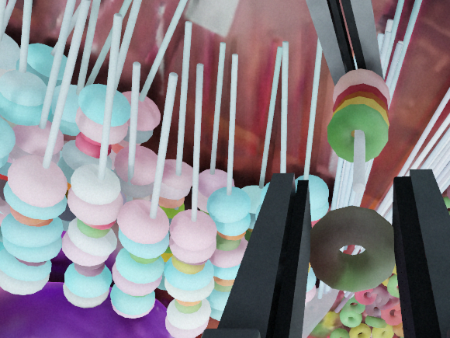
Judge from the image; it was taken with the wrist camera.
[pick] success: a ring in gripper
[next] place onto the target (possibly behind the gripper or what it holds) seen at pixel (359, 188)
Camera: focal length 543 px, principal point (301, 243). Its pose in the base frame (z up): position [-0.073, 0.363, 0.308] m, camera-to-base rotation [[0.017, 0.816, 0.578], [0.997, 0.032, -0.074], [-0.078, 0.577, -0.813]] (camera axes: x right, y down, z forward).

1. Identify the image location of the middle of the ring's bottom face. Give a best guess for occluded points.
(352, 238)
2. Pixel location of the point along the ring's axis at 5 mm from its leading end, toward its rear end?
(352, 253)
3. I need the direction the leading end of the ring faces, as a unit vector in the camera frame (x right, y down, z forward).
[0.07, -0.58, 0.81]
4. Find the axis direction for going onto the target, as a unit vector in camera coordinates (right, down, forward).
[0.08, -0.58, 0.81]
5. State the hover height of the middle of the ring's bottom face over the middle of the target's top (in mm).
29 mm
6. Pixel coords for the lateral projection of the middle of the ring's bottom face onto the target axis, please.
(360, 258)
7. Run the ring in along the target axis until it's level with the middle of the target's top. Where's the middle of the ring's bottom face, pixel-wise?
(352, 170)
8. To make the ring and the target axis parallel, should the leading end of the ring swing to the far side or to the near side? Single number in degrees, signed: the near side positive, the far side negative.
0
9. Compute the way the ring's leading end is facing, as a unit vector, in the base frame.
[0.00, -0.01, -1.00]
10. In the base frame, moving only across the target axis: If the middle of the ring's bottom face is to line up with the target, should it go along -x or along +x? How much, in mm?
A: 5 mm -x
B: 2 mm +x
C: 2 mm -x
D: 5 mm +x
D
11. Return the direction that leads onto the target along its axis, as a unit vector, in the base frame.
[0.00, 0.00, -1.00]
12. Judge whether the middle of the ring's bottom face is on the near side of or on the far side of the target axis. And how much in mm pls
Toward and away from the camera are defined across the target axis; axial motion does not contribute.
Near side, 5 mm
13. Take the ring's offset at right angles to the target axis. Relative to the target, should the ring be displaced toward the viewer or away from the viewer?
Away from the viewer
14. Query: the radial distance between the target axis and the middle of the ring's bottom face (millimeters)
5 mm
